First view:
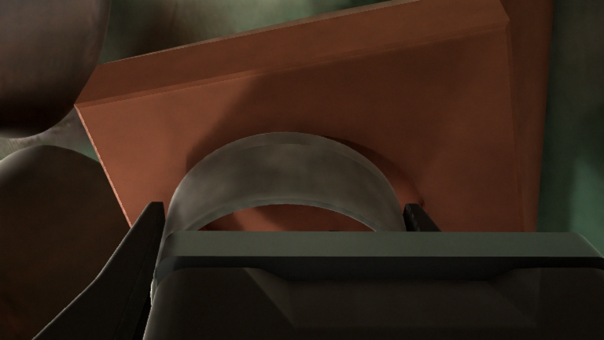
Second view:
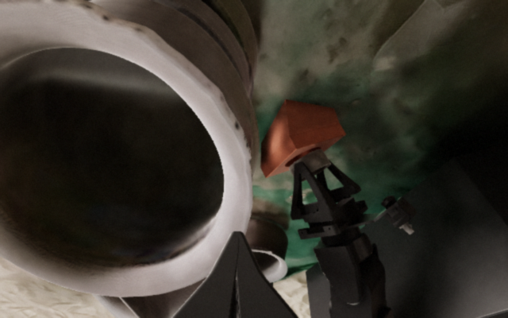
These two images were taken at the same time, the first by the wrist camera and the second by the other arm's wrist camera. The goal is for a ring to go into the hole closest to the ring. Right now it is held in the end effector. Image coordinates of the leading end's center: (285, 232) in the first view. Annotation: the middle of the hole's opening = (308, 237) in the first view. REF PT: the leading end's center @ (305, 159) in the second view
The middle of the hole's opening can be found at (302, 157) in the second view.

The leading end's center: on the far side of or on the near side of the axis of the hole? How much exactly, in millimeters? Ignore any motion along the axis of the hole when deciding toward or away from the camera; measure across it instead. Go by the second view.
8.2 mm to the near side
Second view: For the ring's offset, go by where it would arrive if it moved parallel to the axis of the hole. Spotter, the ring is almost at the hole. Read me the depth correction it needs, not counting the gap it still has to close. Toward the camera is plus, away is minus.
-8.2 mm
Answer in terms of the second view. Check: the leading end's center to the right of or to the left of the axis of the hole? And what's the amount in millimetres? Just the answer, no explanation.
1.8 mm right
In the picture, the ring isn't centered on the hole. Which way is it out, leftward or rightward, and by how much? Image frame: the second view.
Rightward, 1.8 mm
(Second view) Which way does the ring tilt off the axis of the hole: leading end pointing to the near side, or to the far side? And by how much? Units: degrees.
2 deg to the near side
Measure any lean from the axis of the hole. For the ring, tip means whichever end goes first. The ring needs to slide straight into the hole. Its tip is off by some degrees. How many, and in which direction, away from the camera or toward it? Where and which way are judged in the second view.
2 degrees, toward the camera.
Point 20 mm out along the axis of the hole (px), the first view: (306, 293)
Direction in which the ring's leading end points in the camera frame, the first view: [-0.02, -0.54, 0.84]
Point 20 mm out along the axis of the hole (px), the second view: (308, 168)
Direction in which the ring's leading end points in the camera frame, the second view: [-0.46, -0.85, 0.26]
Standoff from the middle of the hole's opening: 5.7 mm
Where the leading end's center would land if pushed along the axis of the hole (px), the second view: (303, 155)
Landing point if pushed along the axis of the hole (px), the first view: (286, 217)
